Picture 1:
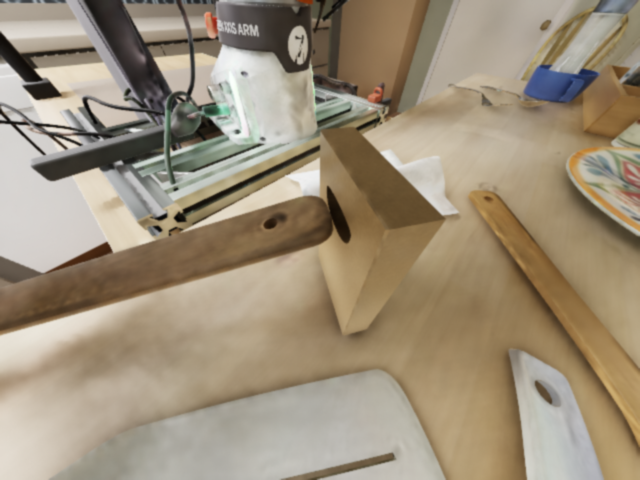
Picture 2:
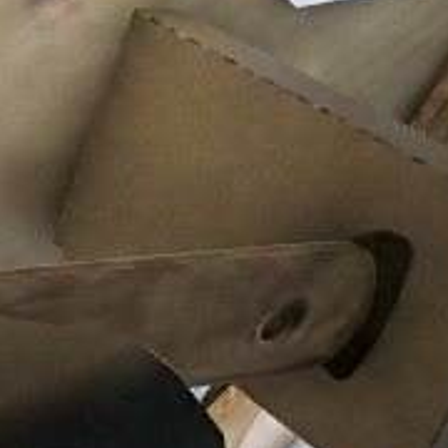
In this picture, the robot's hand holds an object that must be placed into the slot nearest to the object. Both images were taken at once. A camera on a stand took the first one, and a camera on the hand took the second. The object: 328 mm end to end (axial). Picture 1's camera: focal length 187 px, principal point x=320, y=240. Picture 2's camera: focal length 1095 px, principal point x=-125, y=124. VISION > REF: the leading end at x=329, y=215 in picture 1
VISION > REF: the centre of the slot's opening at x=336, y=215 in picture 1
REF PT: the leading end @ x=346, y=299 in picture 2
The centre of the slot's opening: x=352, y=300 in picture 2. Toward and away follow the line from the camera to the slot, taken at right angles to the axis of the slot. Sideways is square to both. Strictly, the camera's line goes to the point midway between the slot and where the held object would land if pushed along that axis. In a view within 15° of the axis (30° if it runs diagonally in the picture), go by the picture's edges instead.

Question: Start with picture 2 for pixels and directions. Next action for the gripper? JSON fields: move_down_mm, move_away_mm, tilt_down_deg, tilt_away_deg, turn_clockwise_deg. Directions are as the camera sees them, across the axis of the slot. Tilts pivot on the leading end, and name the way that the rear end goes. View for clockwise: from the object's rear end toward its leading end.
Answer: {"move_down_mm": 0.4, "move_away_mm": 0.6, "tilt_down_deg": 7, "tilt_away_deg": -6, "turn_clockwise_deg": 0}
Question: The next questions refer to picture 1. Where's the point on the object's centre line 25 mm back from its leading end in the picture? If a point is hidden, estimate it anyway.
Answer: x=273, y=232
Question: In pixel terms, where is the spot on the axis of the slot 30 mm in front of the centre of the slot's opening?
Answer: x=265, y=227
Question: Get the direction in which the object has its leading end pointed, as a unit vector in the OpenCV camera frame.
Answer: [0.96, -0.29, 0.04]
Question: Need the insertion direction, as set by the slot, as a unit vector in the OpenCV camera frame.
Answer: [0.97, -0.18, 0.17]
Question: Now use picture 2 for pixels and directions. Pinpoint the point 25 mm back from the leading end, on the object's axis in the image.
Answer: x=250, y=308
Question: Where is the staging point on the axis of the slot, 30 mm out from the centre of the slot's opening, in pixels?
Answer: x=260, y=327
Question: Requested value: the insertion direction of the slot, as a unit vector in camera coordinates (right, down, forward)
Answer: [0.79, -0.06, 0.61]
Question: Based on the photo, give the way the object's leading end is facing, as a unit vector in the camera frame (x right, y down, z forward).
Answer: [0.88, 0.01, 0.48]
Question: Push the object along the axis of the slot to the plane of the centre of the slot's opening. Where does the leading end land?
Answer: x=354, y=297
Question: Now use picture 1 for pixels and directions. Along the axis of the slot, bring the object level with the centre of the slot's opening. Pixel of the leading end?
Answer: x=336, y=214
